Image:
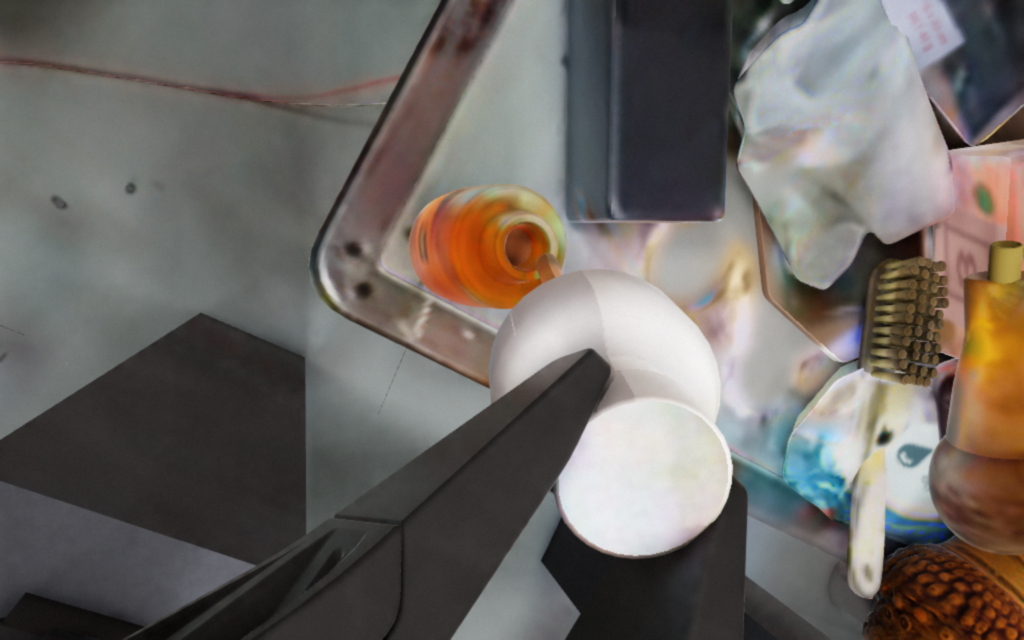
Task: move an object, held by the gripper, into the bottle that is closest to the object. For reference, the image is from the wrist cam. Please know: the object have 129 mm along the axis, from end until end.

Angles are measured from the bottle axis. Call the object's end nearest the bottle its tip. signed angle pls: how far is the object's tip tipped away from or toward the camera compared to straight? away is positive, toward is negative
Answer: +13°
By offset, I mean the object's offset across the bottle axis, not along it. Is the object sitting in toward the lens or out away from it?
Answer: out
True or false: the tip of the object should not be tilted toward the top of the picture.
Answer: True
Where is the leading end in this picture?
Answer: (546, 263)
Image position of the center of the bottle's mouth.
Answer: (527, 247)
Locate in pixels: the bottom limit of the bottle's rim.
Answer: (526, 271)
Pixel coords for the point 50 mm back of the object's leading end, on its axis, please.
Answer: (566, 305)
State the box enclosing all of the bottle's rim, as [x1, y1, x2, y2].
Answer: [504, 222, 549, 271]
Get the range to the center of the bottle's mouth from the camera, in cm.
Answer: 21.7 cm
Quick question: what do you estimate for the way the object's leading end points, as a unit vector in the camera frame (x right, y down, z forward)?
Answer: [-0.05, -0.27, 0.96]
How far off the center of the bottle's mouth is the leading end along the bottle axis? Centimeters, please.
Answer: 0.70 cm
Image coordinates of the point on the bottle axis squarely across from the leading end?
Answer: (534, 247)
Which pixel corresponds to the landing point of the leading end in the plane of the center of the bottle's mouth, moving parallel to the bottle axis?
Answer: (539, 263)
